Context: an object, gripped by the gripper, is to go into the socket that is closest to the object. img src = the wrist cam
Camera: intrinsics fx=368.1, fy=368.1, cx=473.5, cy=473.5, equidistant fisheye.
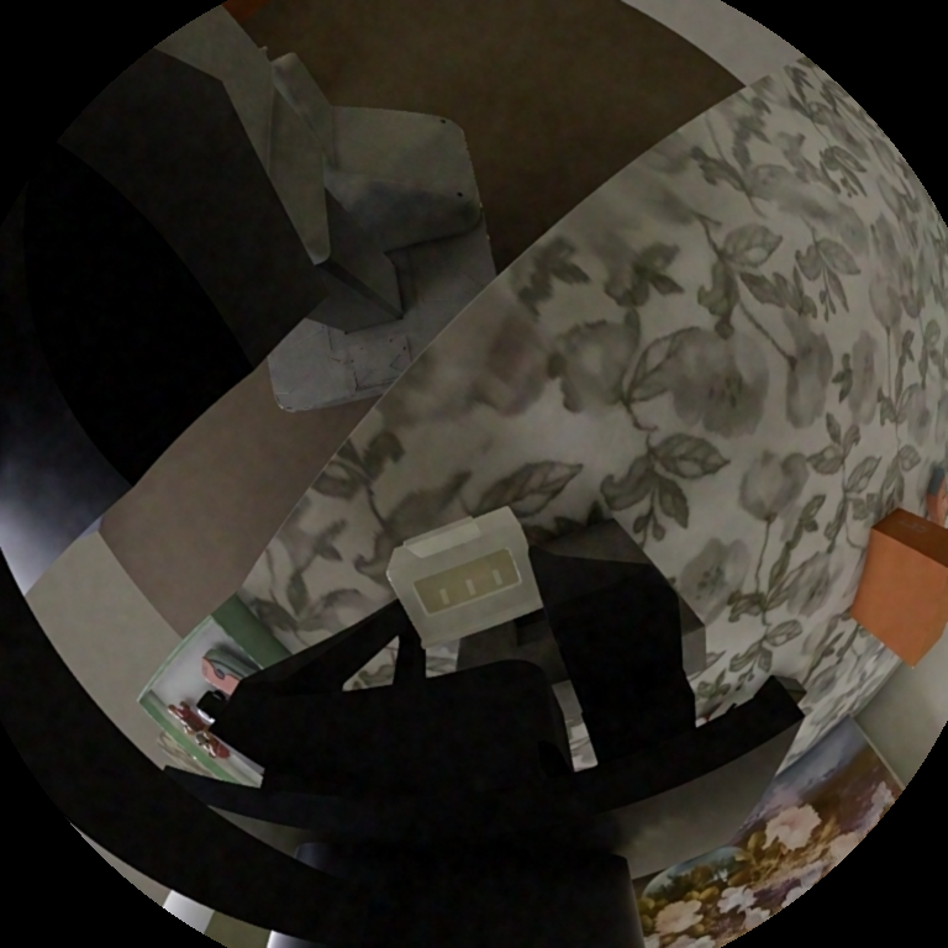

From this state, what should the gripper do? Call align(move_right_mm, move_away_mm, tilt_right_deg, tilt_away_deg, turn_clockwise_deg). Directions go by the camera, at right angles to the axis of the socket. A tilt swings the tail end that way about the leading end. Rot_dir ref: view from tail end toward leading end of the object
align(32.5, -0.4, -1, 0, 8)
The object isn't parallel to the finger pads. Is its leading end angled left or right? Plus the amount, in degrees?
1 deg left
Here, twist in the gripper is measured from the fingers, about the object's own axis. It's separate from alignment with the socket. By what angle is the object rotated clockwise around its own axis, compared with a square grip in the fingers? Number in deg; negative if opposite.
-8
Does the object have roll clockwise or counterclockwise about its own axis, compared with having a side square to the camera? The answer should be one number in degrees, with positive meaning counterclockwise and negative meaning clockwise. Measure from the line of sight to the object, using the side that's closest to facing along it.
-7
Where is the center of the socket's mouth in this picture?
(569, 607)
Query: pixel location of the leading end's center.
(482, 612)
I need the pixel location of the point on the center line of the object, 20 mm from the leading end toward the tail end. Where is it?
(463, 569)
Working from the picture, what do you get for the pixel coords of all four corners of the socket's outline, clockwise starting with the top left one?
(506, 607), (620, 568), (643, 602), (508, 649)
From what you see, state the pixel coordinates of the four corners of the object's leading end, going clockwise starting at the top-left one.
(425, 616), (534, 576), (549, 605), (423, 650)
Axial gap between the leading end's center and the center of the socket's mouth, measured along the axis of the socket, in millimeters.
13 mm
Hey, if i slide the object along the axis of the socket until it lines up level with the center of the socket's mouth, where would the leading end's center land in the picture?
(493, 636)
